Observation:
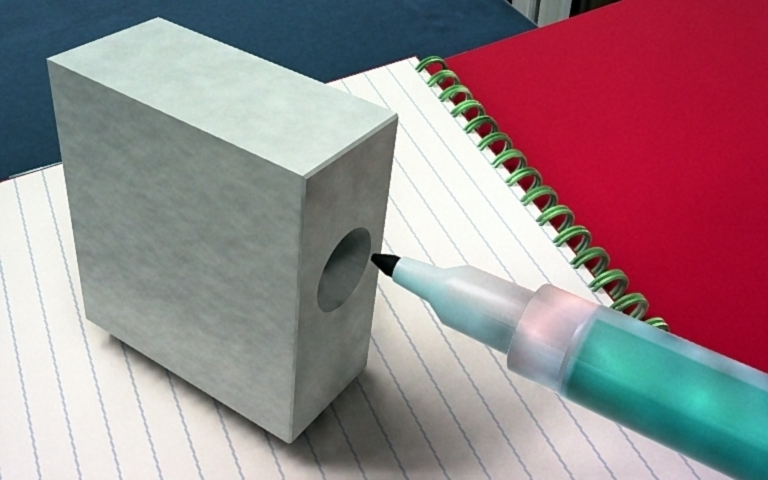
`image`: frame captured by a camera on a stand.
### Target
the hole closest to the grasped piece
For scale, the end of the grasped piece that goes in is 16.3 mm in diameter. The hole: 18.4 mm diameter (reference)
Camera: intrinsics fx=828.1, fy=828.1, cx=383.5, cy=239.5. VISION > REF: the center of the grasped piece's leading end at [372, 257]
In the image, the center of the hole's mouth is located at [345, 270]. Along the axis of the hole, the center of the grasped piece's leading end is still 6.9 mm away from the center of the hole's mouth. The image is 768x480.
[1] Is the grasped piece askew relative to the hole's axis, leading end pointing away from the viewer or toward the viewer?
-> away

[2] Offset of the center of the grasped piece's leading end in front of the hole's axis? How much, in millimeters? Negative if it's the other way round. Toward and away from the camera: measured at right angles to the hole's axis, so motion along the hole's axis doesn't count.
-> 6.7

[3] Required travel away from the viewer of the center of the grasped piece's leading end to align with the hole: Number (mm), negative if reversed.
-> 6.7

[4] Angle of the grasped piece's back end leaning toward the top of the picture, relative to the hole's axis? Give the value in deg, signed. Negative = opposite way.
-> 2

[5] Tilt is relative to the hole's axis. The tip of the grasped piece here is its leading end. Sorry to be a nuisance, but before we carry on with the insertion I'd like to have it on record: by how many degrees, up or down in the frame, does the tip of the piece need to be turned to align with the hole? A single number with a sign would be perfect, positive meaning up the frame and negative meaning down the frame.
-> +2°

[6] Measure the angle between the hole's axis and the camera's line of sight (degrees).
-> 66 deg

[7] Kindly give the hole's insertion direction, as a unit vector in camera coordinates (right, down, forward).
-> [-0.84, -0.40, 0.38]

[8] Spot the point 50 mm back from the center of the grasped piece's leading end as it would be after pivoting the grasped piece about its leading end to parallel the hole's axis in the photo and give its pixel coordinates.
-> [626, 380]

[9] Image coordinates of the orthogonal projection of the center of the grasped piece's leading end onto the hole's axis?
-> [374, 284]

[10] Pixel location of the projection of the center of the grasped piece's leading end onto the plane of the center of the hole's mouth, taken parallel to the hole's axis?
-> [342, 242]
